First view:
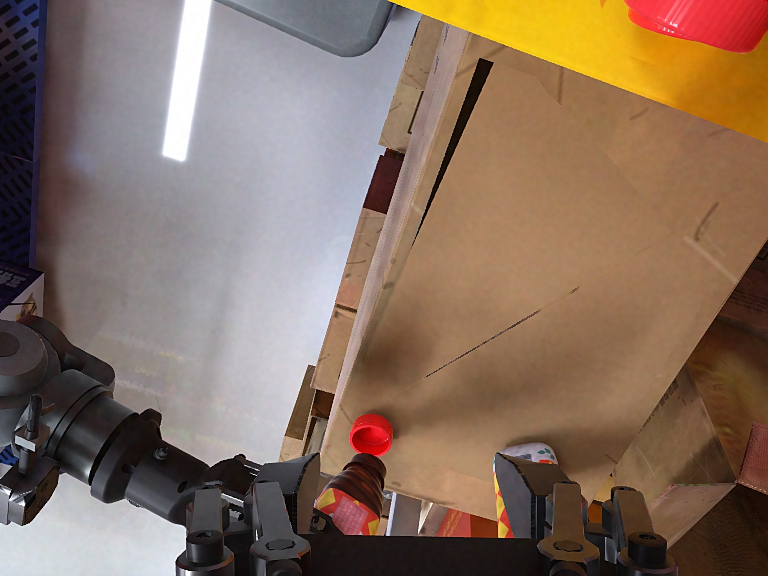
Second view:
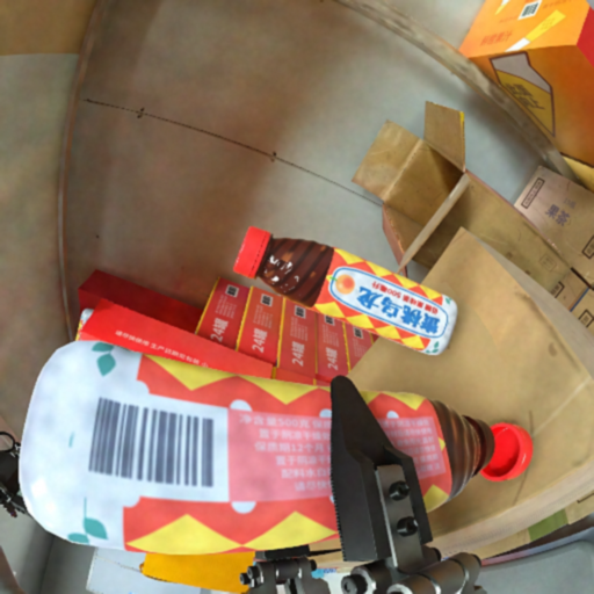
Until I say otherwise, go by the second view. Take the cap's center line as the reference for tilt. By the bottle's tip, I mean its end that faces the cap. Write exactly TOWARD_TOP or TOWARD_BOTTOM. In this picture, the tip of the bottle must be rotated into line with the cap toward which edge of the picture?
TOWARD_BOTTOM
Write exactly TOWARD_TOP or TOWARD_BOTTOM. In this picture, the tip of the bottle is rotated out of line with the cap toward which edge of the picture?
TOWARD_TOP
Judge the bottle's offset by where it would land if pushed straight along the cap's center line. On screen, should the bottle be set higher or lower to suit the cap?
lower
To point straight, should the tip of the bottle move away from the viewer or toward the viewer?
toward
